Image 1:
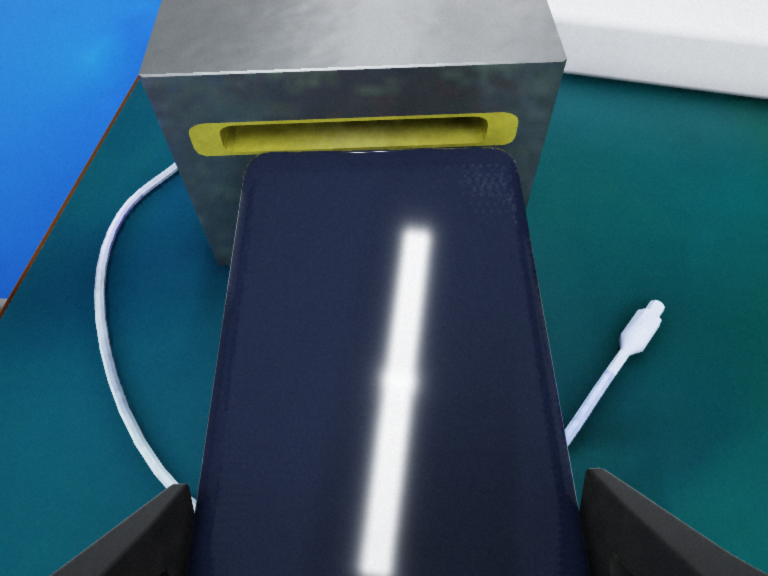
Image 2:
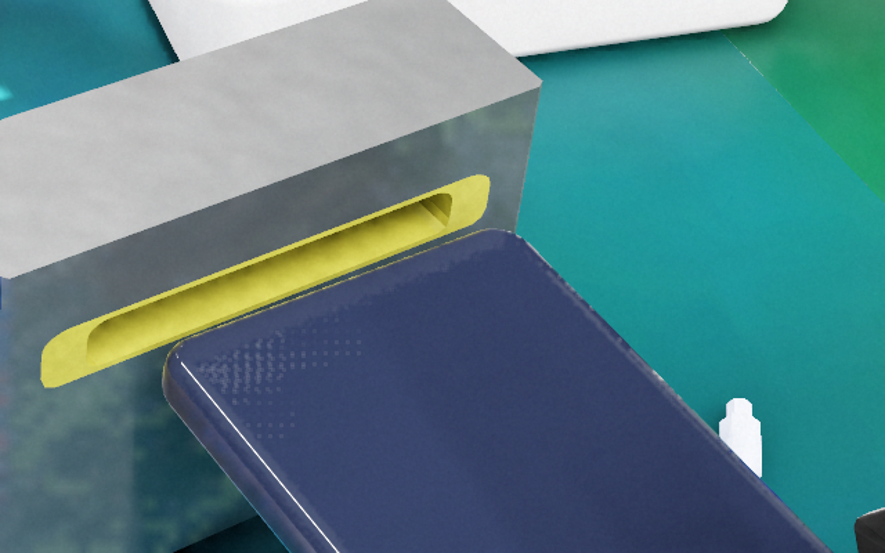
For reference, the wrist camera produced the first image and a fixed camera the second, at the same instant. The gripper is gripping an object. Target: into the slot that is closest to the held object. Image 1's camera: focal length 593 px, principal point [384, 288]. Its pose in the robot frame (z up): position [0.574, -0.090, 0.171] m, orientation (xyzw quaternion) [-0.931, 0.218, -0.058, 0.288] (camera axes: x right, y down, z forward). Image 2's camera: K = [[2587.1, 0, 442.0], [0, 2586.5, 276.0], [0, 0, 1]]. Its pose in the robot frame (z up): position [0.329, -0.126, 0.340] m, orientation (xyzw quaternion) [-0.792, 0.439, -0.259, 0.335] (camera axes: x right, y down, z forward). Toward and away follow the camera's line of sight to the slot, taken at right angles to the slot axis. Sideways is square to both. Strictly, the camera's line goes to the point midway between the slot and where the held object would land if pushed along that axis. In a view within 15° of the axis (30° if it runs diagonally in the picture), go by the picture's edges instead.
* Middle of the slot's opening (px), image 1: [354, 134]
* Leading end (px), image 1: [380, 156]
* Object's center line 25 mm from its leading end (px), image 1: [381, 229]
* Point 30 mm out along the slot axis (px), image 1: [355, 216]
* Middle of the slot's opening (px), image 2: [277, 275]
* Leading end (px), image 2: [333, 295]
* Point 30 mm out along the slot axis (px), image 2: [382, 381]
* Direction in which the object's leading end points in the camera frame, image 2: [-0.58, -0.61, 0.54]
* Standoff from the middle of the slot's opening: 7 mm
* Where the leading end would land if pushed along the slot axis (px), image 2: [310, 272]
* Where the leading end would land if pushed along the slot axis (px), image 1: [379, 139]
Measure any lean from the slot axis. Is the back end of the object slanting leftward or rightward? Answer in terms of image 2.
It slants leftward.
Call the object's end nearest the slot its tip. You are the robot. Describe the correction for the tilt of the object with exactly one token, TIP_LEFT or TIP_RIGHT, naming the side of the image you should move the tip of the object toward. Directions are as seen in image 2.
TIP_LEFT
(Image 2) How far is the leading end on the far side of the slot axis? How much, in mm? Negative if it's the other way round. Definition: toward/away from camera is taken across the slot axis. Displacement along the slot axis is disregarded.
+6
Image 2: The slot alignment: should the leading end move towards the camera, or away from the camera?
Towards
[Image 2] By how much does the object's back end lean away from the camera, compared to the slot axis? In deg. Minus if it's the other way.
+1
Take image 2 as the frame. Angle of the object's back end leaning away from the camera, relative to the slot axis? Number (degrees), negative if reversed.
+1
